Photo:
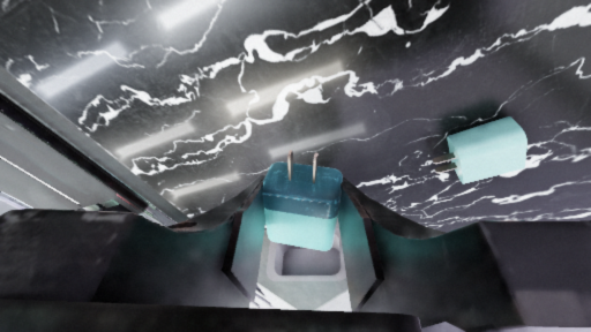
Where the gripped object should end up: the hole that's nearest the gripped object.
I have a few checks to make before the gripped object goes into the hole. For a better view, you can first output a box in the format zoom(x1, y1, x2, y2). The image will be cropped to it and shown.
zoom(210, 130, 400, 320)
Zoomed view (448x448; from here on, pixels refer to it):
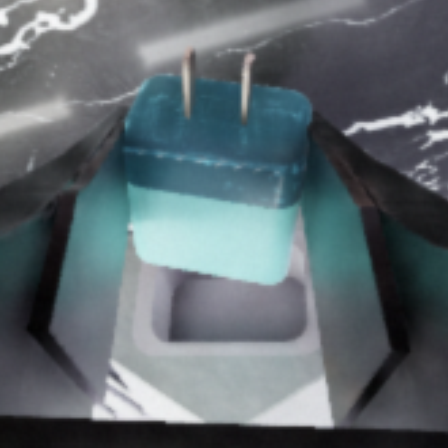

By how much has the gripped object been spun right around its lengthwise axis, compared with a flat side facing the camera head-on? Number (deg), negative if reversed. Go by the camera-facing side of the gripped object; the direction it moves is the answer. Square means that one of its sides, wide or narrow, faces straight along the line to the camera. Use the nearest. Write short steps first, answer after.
Across its leading end, its midline runs from [147, 226] to [288, 250]
Square to the camera, that would run from [144, 237] to [288, 239]
So it's rolled about 11° left
Answer: -11

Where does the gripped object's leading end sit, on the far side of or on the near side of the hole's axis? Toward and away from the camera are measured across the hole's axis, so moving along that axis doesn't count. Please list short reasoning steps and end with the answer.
Leading end at [216, 238], hole at [228, 289]
Gap along the axis ≈ 25.7 mm
Pushed straight in, it lands at [228, 282]
Its miss has a component of 7.0 px to the far side
Scale that way ≈ 3.14 px/mm
Offset = 7.0 / 3.14 = 2.2 mm
Answer: Far side

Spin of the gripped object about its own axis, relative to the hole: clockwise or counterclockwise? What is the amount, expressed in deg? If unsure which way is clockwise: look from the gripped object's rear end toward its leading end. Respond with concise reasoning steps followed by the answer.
Across its leading end, its midline runs from [147, 226] to [288, 250]
Matched to the hole, that would run from [145, 235] to [288, 241]
So it's rolled about 9° clockwise
Answer: 9 degrees clockwise

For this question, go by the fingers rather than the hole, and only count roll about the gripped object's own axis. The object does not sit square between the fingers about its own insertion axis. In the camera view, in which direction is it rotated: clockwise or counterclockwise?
Clockwise

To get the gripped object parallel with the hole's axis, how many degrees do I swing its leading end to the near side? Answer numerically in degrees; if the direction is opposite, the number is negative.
-5

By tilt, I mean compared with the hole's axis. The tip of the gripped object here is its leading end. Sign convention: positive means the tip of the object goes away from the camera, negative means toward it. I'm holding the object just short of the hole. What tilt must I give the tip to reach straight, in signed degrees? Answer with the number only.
5

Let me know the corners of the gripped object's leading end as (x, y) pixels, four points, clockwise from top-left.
[159, 193], [292, 215], [283, 291], [134, 263]

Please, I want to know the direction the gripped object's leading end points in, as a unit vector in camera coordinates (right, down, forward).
[0.01, 0.78, 0.62]

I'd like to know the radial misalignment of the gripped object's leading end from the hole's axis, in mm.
2.3
